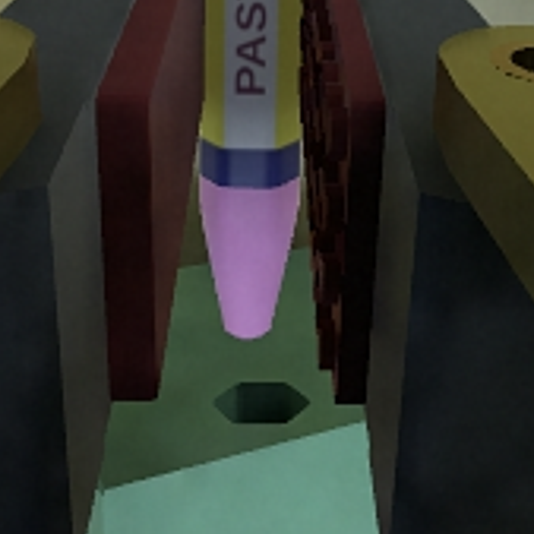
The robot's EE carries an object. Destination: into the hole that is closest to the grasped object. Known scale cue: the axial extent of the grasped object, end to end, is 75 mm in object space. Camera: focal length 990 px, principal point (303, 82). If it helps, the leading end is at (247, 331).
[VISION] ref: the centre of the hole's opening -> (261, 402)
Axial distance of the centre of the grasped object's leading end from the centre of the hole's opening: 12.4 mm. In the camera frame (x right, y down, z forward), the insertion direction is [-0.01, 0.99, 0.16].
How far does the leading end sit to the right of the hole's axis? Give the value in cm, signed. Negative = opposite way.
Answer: -0.17

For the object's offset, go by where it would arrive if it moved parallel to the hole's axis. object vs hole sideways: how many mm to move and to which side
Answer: 1.7 mm, right

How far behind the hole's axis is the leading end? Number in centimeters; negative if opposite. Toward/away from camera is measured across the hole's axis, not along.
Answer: -0.70

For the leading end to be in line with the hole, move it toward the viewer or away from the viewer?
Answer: Away

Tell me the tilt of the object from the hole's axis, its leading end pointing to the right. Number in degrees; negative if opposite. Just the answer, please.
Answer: -1
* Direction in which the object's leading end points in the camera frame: [-0.03, 0.98, 0.21]
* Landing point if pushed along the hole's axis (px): (247, 430)
